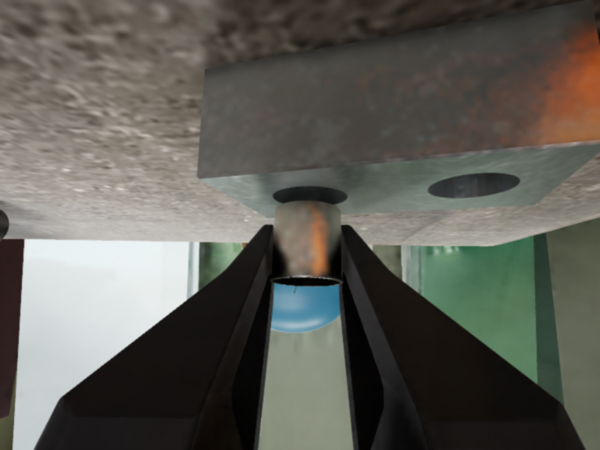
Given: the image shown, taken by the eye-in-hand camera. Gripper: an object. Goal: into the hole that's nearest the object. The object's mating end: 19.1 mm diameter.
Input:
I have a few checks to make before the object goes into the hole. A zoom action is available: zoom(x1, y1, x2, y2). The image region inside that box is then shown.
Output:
zoom(240, 180, 380, 320)
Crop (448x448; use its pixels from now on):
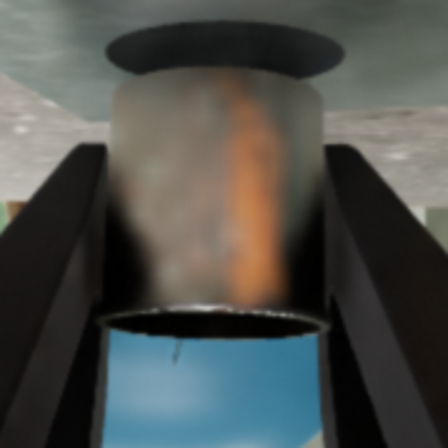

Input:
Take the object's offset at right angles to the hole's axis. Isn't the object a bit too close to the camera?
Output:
No

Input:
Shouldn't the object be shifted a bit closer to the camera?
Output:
Yes

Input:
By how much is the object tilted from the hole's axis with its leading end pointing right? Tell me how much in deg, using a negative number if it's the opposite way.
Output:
0

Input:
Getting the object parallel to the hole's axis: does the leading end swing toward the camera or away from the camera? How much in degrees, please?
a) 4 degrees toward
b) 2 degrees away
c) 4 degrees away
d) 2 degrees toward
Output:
a

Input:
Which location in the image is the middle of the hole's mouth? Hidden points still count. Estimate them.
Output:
[224, 56]

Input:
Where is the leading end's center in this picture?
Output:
[217, 100]

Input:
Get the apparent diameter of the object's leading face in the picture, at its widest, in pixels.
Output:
212 px

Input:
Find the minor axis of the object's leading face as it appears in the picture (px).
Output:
65 px

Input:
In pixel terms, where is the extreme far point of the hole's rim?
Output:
[224, 86]

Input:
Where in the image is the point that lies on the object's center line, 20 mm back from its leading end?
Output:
[212, 321]

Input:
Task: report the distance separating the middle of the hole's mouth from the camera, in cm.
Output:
10.6 cm

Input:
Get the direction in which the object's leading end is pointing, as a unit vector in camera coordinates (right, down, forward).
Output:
[0.03, -0.96, 0.27]

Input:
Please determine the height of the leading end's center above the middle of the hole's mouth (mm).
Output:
3.3 mm

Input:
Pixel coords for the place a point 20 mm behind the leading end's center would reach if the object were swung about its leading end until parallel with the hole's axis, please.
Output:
[214, 323]

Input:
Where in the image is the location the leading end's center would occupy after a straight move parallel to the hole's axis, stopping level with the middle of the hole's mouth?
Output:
[217, 65]
